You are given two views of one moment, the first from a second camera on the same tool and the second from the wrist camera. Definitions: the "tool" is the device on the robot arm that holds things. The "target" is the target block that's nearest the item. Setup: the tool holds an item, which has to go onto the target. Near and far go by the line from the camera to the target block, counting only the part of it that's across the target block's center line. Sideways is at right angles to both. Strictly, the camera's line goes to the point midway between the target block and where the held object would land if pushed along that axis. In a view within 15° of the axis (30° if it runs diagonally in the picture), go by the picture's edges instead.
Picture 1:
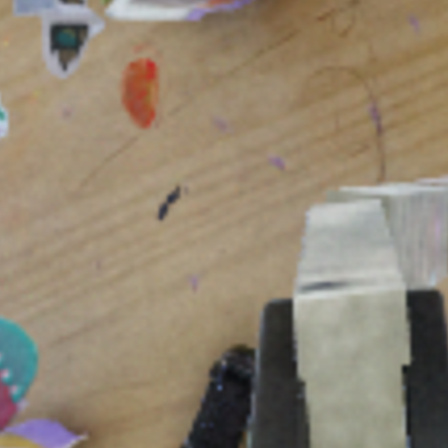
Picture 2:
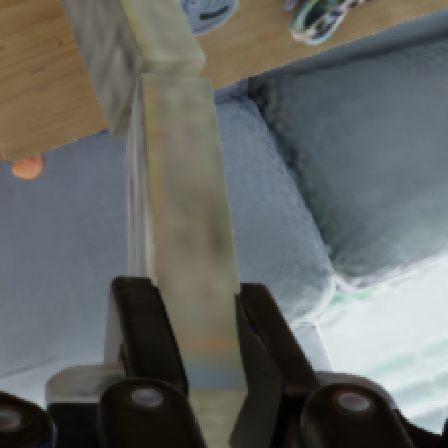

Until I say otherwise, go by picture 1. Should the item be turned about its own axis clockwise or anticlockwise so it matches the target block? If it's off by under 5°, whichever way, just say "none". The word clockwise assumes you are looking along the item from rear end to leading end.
Clockwise
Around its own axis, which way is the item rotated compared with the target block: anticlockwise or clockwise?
Anticlockwise
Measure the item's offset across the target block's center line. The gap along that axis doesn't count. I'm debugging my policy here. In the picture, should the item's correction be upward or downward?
Upward
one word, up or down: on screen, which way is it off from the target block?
down
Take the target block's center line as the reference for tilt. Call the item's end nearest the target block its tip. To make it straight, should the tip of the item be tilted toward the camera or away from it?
The tip should be tilted 14° toward the camera.
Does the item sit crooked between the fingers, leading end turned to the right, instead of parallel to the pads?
No
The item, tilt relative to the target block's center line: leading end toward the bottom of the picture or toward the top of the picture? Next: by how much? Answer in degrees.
Up, 12°
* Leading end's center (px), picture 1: (349, 263)
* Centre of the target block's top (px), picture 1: (353, 251)
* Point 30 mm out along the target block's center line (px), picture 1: (309, 266)
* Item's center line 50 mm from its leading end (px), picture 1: (355, 338)
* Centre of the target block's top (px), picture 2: (158, 100)
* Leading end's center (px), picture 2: (166, 121)
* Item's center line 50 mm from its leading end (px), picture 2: (182, 308)
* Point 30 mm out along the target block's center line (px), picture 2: (204, 212)
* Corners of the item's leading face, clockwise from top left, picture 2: (137, 71), (211, 77), (191, 166), (123, 162)
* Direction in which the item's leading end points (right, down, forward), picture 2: [0.04, -0.73, 0.69]
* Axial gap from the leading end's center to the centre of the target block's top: 7 mm
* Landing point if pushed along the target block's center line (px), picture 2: (155, 95)
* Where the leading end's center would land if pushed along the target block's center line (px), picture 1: (358, 260)
